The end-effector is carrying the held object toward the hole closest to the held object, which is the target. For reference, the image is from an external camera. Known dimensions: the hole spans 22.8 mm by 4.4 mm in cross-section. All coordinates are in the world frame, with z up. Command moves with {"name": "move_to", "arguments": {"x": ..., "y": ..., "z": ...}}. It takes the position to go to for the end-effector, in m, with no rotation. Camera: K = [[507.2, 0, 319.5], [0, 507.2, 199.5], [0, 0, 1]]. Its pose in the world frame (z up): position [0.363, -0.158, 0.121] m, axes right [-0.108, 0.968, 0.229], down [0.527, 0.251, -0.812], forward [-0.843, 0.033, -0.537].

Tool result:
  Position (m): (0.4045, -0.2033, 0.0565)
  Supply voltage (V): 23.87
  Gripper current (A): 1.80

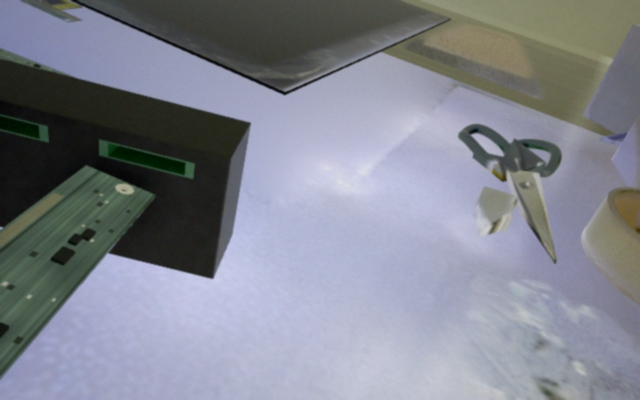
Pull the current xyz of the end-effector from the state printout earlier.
(0.4045, -0.2033, 0.0565)
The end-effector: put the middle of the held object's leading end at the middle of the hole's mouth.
{"name": "move_to", "arguments": {"x": 0.3913, "y": -0.2016, "z": 0.0569}}
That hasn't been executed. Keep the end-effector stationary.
{"name": "move_to", "arguments": {"x": 0.4045, "y": -0.2033, "z": 0.0565}}
